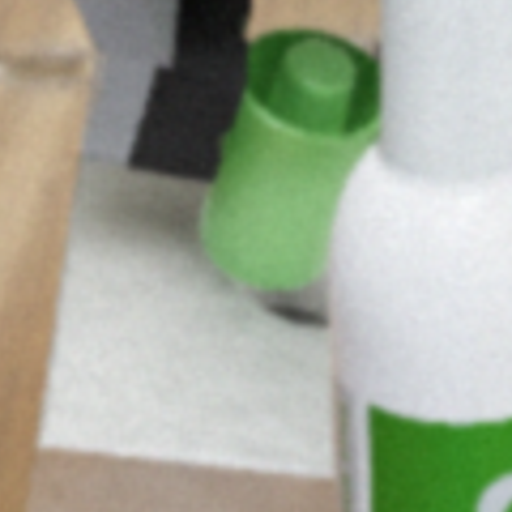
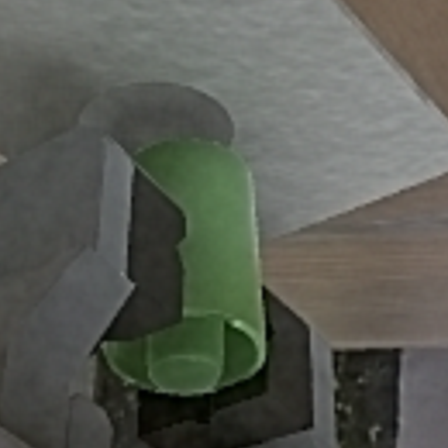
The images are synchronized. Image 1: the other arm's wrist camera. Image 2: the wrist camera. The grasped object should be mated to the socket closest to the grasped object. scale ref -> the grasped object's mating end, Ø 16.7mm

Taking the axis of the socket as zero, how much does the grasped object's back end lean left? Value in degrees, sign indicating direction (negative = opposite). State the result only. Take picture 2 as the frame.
0

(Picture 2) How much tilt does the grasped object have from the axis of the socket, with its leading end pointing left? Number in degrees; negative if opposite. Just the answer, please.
0

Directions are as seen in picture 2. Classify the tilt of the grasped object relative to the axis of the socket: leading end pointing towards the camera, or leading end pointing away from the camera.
Away

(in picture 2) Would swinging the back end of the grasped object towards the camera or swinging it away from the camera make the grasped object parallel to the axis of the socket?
Away

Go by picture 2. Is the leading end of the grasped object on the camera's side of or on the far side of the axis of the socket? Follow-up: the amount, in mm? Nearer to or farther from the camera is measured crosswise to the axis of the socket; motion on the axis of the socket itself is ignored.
4.5 mm to the far side

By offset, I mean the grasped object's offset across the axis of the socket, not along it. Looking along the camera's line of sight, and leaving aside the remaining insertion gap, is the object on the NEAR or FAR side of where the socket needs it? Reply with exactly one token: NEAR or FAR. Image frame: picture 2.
FAR

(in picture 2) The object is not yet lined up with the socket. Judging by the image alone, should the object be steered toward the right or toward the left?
Toward the left
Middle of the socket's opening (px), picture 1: [311, 266]
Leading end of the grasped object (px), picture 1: [266, 237]
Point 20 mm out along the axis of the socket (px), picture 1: [343, 135]
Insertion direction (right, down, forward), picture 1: [-0.18, 0.83, 0.53]
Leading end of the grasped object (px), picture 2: [186, 180]
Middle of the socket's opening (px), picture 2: [155, 131]
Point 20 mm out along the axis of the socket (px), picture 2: [151, 277]
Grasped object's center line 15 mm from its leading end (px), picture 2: [185, 285]
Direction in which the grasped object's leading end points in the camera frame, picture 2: [0.01, -0.67, 0.74]
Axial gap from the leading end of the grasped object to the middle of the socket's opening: 3.8 mm
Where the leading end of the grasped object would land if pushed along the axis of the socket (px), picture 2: [186, 154]
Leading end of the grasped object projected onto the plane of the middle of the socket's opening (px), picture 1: [261, 262]
